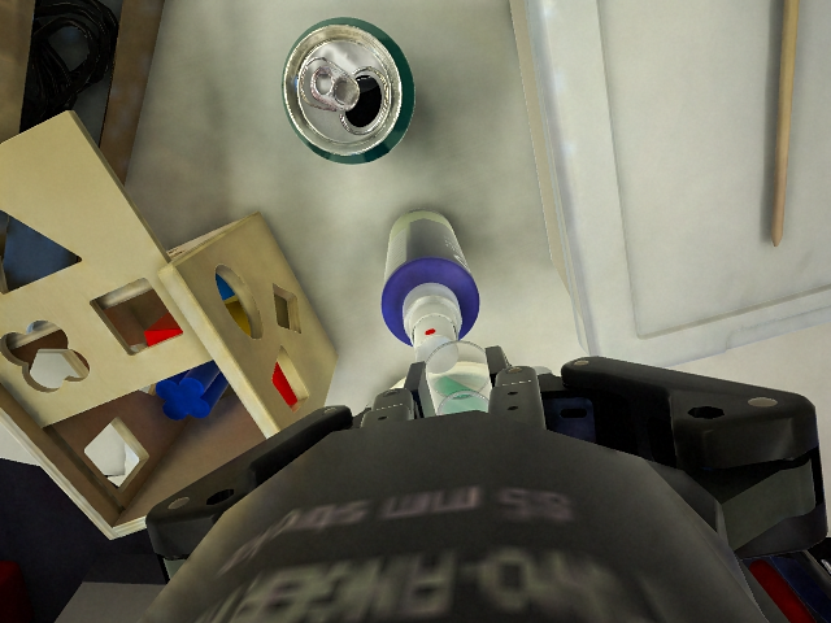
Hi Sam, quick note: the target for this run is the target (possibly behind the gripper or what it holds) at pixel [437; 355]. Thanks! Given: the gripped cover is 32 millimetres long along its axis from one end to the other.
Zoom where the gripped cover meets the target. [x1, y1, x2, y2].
[390, 310, 530, 450]
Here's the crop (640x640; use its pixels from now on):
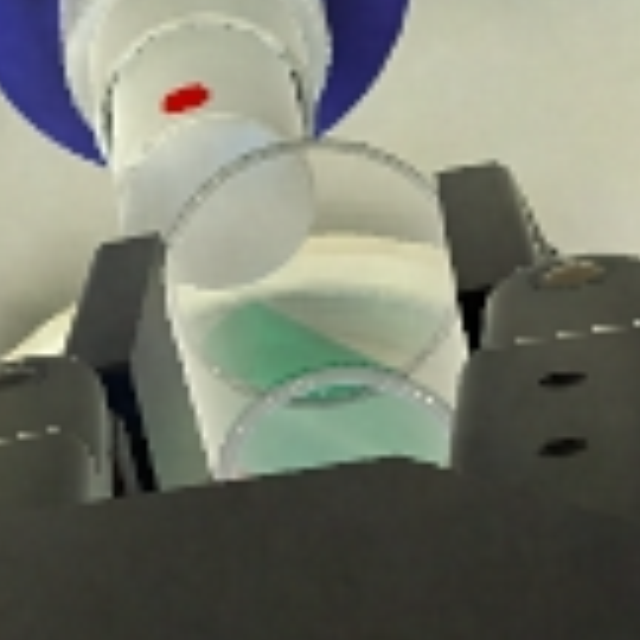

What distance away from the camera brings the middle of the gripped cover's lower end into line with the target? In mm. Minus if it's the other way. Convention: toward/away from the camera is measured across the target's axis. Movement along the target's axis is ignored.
-4.1

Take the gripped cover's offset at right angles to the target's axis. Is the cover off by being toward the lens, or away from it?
Away from the lens, 4.1 mm.

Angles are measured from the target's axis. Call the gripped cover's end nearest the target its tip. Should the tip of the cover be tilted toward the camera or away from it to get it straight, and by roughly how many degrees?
Toward the camera, 2°

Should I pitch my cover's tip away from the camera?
No.

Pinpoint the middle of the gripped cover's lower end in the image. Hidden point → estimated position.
[314, 273]

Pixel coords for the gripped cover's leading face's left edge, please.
[164, 295]

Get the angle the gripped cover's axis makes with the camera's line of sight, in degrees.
29

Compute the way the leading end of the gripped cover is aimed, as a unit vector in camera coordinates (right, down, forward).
[0.01, -0.36, 0.93]

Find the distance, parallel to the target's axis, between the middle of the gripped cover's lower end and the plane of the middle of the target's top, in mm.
6.7 mm

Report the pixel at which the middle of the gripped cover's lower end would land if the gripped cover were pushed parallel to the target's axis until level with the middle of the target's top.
[306, 234]

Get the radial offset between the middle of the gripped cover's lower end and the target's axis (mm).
8.4
